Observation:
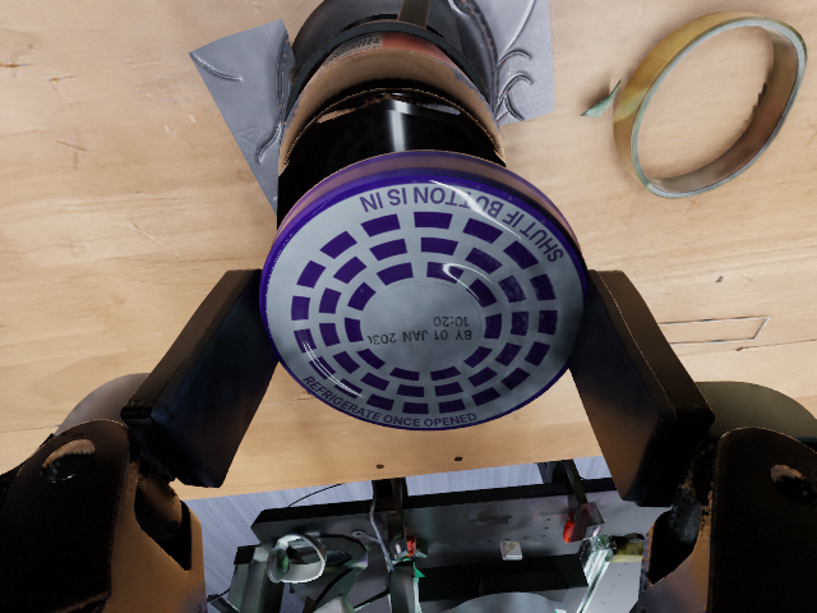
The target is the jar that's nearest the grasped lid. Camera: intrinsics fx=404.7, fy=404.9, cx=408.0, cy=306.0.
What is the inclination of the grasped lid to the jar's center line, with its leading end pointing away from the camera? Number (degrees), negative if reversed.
+1

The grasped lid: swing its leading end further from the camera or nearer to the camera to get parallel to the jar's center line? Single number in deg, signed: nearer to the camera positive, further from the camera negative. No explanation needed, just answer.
+1

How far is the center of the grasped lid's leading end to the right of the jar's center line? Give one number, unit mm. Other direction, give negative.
+4.5

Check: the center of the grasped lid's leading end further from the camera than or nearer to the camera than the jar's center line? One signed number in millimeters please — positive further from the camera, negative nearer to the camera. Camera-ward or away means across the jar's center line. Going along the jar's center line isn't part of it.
+6.9

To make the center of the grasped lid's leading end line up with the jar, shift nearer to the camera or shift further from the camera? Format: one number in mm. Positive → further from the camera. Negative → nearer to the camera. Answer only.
-6.9

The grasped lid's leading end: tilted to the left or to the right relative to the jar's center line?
Right

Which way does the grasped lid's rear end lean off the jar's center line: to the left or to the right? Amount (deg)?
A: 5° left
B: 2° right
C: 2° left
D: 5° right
A
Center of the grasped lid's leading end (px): (422, 308)
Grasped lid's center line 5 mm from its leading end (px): (422, 322)
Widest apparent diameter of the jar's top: 241 px
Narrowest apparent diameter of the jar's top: 219 px
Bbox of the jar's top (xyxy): [275, 99, 515, 321]
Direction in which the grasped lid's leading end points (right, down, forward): [0.04, -0.60, 0.80]
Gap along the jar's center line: 23.8 mm
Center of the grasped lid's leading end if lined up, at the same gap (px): (399, 284)
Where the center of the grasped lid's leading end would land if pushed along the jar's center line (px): (415, 252)
